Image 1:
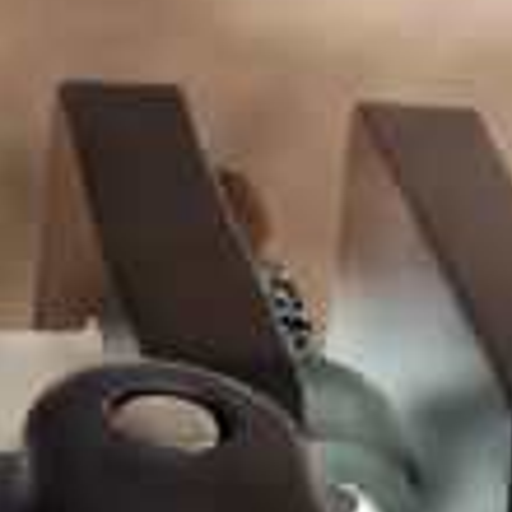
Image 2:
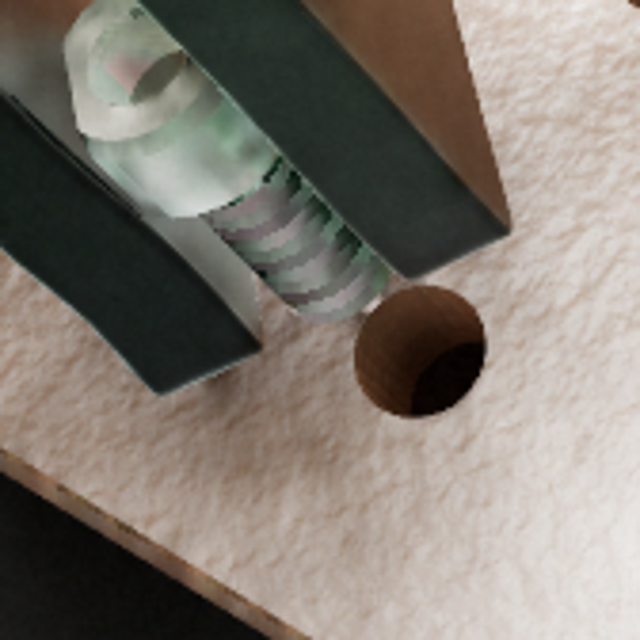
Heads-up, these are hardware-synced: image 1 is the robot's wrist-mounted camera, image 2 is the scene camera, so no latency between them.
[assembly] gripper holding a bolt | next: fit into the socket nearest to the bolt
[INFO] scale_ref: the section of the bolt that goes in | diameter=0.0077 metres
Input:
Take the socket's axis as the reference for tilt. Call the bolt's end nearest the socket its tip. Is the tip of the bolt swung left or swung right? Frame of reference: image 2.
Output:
It's swung right.
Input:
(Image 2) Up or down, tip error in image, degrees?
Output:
Down 11°
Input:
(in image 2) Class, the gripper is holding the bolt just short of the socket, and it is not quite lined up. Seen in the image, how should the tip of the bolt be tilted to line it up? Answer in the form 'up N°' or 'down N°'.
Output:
up 11°
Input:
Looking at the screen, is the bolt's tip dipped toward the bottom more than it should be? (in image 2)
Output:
Yes
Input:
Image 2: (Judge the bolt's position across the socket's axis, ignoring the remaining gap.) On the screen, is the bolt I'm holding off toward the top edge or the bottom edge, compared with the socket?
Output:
top
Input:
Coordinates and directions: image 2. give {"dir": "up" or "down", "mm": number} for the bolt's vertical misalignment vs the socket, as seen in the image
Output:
{"dir": "up", "mm": 2.0}
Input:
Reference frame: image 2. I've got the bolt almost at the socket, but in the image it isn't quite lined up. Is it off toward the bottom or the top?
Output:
top
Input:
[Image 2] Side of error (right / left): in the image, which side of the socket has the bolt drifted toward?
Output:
Left
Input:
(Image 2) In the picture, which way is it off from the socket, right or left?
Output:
left
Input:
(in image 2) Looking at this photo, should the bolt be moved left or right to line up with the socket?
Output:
It should be moved right.
